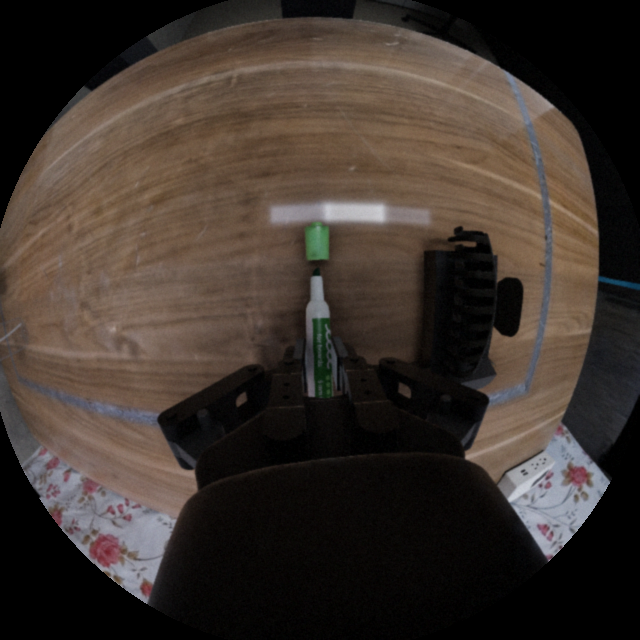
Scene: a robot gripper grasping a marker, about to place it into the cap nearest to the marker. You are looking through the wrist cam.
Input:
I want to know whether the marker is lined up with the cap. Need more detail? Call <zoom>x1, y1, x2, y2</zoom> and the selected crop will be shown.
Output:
<zoom>270, 240, 370, 340</zoom>
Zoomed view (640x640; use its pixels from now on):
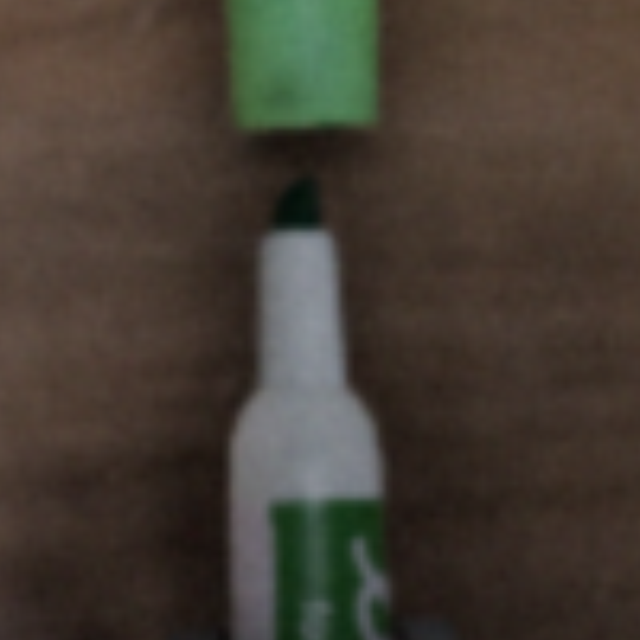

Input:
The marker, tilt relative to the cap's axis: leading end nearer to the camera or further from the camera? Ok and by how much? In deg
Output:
14° further

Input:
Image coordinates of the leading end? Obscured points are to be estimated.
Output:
(302, 177)

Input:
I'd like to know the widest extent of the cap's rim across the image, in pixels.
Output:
87

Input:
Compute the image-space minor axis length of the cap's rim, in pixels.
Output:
3

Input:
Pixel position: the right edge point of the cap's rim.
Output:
(350, 124)

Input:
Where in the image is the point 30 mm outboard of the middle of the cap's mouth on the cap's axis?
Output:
(315, 395)

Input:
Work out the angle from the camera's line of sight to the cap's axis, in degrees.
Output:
89

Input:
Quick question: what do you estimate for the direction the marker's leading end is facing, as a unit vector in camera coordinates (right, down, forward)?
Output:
[-0.04, -1.00, 0.00]

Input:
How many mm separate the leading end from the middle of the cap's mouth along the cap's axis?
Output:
6 mm

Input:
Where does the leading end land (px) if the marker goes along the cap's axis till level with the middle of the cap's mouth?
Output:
(300, 125)
